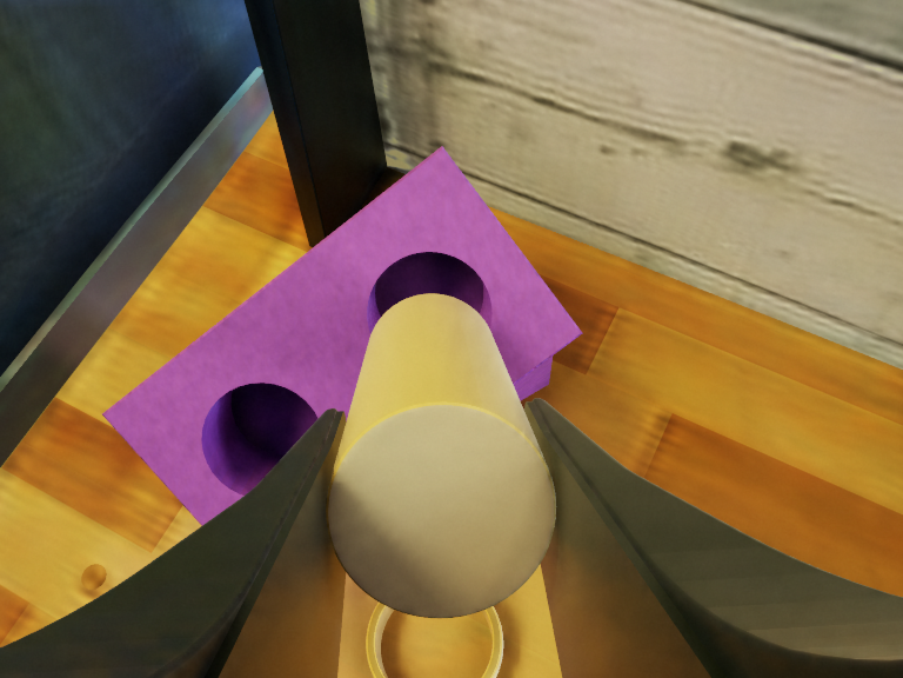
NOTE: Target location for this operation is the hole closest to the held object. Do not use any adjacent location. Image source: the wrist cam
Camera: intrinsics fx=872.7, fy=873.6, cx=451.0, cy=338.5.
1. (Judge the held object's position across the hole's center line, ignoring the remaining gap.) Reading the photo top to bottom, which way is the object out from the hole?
Toward the bottom
